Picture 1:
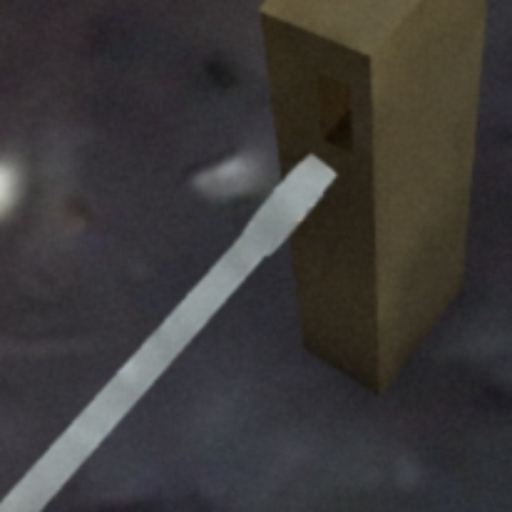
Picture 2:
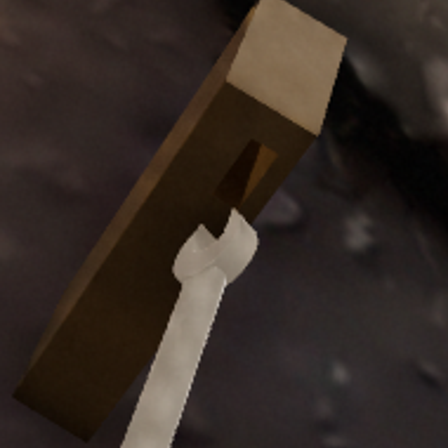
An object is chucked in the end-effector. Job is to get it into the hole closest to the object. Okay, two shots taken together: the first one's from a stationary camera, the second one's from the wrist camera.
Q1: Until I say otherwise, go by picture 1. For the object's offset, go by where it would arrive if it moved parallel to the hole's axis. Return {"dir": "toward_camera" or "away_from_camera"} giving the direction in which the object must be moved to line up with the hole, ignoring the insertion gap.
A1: {"dir": "toward_camera"}
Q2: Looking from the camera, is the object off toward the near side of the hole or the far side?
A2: Far side
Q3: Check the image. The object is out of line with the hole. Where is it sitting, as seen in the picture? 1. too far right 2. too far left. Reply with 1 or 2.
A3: 1
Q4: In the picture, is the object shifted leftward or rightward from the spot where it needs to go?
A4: It's shifted rightward.
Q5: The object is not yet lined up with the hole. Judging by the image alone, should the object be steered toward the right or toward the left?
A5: Toward the left
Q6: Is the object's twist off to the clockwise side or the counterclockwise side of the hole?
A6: clockwise
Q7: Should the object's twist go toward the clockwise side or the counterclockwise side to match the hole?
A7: counterclockwise
